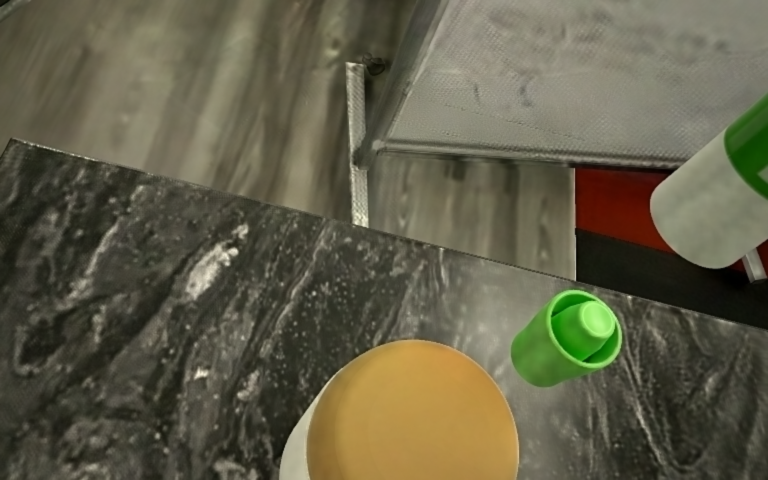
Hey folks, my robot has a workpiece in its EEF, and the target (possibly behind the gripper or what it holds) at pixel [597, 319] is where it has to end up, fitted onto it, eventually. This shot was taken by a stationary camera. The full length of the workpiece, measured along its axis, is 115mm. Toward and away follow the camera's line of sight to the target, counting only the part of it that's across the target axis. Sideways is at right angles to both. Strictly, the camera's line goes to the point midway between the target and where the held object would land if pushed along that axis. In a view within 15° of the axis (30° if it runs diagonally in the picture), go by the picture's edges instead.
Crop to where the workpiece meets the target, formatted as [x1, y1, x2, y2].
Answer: [518, 160, 768, 410]
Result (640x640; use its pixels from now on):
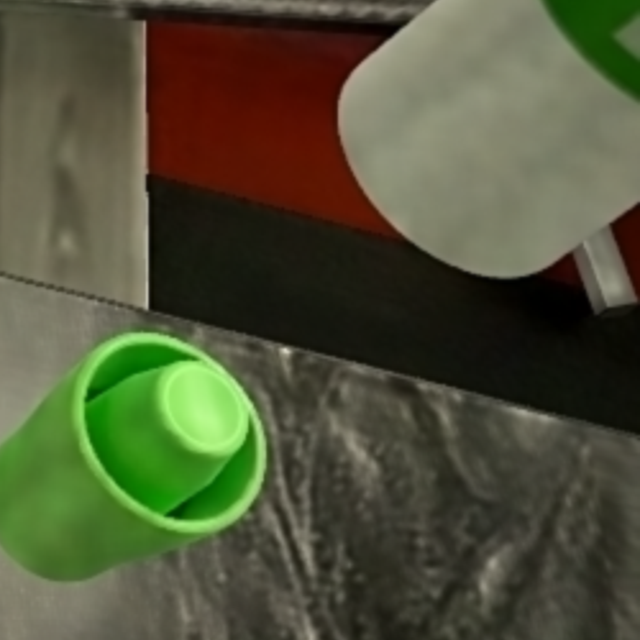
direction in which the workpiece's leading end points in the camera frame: [-0.28, 0.50, 0.82]

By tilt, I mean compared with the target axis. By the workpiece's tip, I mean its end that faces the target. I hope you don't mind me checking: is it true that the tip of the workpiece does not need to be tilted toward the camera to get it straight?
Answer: Yes

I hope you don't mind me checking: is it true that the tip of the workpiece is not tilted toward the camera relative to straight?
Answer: No
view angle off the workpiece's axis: 53°

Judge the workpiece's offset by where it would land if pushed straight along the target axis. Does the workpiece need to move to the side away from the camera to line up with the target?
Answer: No

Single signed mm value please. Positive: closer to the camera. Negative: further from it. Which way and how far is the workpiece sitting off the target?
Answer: -3.8
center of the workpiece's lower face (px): (449, 165)
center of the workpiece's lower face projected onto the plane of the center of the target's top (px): (198, 342)

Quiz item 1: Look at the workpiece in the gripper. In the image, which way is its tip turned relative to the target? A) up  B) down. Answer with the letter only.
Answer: B

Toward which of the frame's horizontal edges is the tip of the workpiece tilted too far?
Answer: Toward the bottom edge
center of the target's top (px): (203, 407)
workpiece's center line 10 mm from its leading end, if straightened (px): (552, 92)
